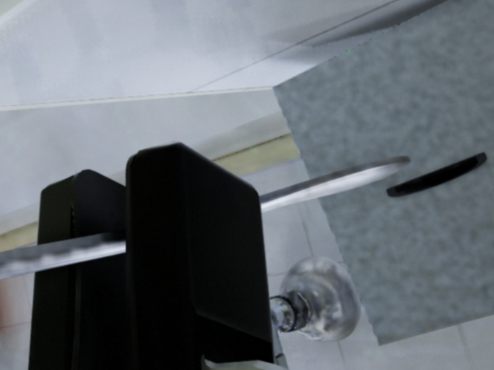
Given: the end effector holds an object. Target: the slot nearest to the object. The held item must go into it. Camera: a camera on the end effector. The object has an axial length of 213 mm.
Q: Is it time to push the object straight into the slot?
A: Not yet. Shift the object 3.6 mm right and 2.8 mm down in the image. Then push it straight in.

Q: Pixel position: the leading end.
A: (382, 174)

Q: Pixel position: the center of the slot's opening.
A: (436, 178)

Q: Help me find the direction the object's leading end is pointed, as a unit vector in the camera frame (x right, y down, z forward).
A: [0.59, 0.02, 0.81]

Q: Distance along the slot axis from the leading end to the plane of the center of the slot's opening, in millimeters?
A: Hard to tell from nearly end-on: probably 26 to 49 mm. A side view would help.

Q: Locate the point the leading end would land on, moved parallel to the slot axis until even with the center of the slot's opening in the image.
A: (421, 166)

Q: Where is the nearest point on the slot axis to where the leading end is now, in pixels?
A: (398, 188)

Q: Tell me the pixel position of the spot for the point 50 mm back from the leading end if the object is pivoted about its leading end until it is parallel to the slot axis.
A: (292, 193)

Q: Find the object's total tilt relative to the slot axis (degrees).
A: 1.0°
